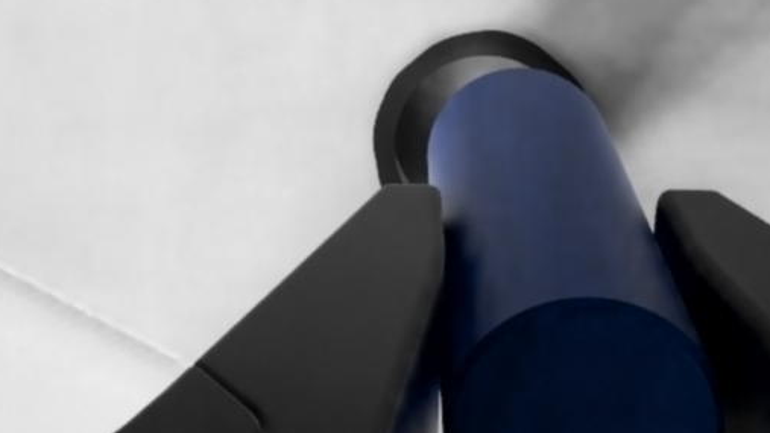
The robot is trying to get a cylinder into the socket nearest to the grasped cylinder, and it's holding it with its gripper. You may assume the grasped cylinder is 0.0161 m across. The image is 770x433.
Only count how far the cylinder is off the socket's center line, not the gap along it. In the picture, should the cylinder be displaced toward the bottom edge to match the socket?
Yes
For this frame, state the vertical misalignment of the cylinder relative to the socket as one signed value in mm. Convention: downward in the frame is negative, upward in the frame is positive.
+1 mm
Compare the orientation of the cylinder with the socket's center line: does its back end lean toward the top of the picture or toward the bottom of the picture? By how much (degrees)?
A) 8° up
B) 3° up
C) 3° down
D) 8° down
D
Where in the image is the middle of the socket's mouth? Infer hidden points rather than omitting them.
(484,145)
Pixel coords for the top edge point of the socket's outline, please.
(485,55)
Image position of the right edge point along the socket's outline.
(576,145)
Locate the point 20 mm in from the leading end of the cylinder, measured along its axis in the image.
(538,238)
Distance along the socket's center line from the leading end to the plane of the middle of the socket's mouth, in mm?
Hard to tell when looking along the axis: roughly 2 to 18 mm. A look from the side would settle it.
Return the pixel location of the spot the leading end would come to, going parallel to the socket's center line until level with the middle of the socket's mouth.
(510,137)
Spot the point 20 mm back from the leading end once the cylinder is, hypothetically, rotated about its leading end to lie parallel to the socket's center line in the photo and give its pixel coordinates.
(542,202)
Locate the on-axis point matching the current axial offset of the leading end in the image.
(491,162)
